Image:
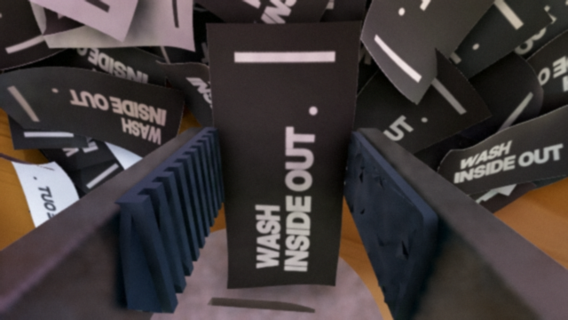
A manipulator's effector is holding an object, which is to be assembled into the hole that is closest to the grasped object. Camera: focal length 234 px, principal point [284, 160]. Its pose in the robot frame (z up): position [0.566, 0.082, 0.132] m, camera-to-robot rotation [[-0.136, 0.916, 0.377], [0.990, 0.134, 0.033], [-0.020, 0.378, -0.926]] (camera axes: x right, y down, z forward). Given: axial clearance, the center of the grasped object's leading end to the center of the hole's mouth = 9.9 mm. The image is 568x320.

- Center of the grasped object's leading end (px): [281, 287]
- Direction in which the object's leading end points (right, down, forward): [0.00, 0.95, 0.31]

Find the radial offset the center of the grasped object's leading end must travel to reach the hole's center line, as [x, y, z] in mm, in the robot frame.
[0.0, -6.1, 0.4]
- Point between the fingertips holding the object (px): [282, 164]

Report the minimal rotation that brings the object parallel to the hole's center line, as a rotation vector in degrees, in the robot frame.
[0, 4, -8]
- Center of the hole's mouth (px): [262, 304]
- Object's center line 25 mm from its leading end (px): [281, 229]

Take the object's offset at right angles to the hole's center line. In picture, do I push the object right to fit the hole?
No

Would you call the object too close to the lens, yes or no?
No

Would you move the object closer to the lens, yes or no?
Yes
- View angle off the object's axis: 44°

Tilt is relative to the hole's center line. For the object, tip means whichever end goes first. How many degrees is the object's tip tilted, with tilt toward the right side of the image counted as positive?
8°

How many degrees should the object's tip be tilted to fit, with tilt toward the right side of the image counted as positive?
-8°

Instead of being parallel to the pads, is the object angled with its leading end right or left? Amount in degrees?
0°

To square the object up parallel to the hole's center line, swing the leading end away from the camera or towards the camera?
Away

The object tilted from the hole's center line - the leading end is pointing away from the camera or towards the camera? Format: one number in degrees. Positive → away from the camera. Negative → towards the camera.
-4
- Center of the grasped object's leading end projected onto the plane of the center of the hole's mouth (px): [278, 305]
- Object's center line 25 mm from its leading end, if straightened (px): [291, 233]

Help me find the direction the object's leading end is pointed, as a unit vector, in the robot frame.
[0.99, 0.13, 0.07]
